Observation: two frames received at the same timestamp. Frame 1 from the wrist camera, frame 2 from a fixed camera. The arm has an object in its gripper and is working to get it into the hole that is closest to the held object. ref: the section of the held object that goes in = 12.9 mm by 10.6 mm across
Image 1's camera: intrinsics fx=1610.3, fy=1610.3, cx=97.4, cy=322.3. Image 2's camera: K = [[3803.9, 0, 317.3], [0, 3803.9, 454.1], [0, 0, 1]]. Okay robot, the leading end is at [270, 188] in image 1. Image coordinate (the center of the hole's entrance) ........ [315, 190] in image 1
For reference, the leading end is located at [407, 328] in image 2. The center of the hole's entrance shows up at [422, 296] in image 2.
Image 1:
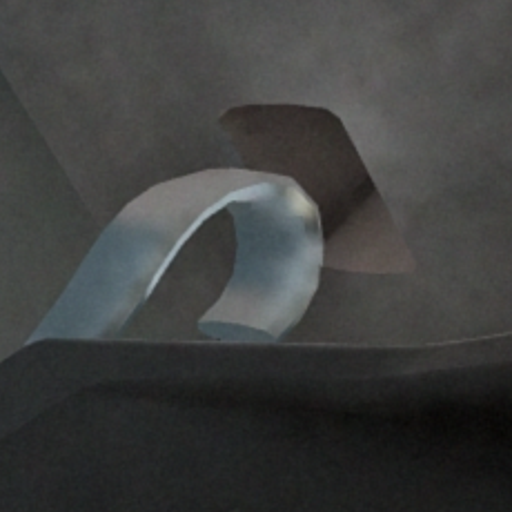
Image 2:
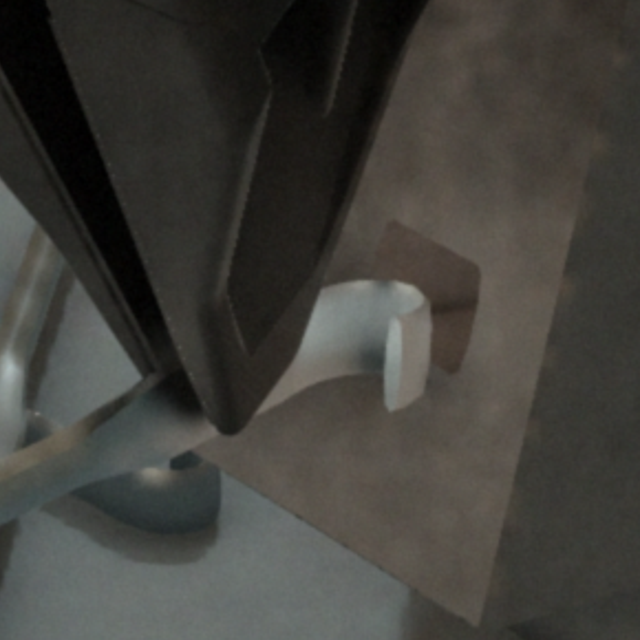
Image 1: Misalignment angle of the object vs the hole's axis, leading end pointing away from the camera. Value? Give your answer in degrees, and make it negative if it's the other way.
-8

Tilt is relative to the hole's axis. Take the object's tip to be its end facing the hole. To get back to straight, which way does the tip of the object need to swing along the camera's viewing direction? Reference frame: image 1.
Away from the camera

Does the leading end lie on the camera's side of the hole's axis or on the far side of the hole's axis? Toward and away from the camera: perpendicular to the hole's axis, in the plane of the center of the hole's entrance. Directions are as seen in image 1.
far side

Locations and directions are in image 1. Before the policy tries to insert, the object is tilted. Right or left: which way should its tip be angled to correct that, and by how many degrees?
Right, 8 degrees

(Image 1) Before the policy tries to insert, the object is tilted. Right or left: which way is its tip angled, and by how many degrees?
Left, 8 degrees

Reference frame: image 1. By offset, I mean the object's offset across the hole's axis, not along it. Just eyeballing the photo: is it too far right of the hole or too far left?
It's too far left.

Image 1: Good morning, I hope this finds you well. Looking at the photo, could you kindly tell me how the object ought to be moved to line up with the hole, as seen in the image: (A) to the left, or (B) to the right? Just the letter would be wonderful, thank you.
B

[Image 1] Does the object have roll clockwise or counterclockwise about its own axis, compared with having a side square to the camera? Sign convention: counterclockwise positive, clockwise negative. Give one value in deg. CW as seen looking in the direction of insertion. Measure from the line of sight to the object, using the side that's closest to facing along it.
-26

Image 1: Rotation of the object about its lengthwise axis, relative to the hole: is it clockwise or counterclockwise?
counterclockwise

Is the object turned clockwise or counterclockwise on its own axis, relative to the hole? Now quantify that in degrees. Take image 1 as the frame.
7° counterclockwise
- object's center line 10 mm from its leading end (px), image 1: [191, 293]
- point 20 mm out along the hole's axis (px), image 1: [132, 377]
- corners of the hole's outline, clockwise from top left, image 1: [210, 105], [332, 102], [423, 278], [300, 265]
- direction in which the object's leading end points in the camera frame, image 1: [0.59, -0.77, 0.25]
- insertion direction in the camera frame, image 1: [0.66, -0.65, 0.39]
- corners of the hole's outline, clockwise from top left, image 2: [384, 214], [486, 269], [460, 379], [361, 323]
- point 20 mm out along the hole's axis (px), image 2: [288, 323]
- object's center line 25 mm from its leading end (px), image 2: [270, 394]
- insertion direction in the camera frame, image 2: [0.70, -0.16, 0.69]
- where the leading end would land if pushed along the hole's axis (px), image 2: [411, 327]
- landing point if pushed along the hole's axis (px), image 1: [276, 182]
